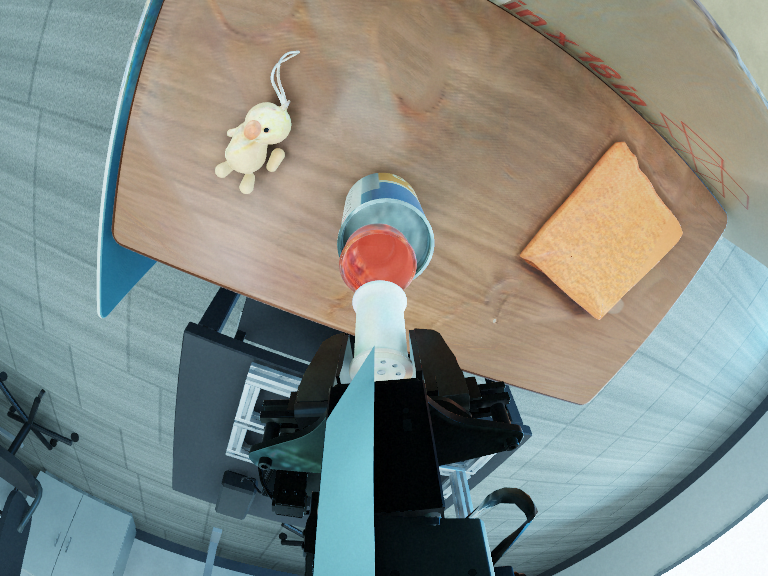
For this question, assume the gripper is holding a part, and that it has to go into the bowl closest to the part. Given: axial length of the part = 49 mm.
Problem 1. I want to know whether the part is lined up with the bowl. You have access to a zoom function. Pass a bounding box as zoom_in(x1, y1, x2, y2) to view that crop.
zoom_in(240, 140, 490, 390)
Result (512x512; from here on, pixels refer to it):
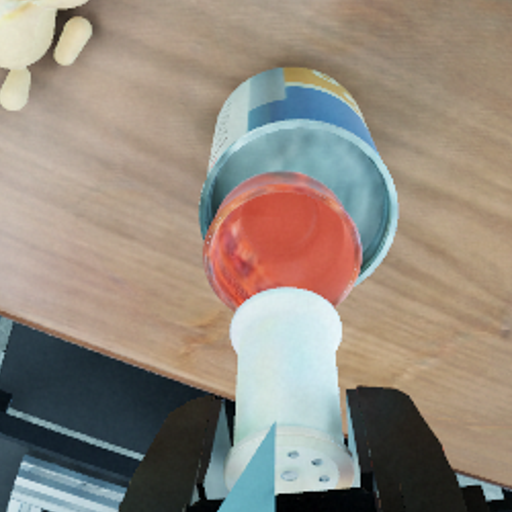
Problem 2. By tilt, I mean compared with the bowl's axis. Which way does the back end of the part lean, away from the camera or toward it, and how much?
Away from the camera, 8 degrees.
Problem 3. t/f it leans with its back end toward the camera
false
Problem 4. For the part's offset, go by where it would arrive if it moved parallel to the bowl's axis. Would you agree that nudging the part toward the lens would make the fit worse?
No
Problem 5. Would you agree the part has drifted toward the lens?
No
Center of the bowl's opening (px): (282, 259)
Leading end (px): (285, 330)
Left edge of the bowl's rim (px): (210, 264)
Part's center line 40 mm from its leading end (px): (288, 446)
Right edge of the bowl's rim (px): (354, 255)
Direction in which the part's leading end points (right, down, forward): [-0.02, -0.63, 0.78]
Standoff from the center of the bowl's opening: 29.7 mm
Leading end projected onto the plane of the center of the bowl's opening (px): (282, 276)
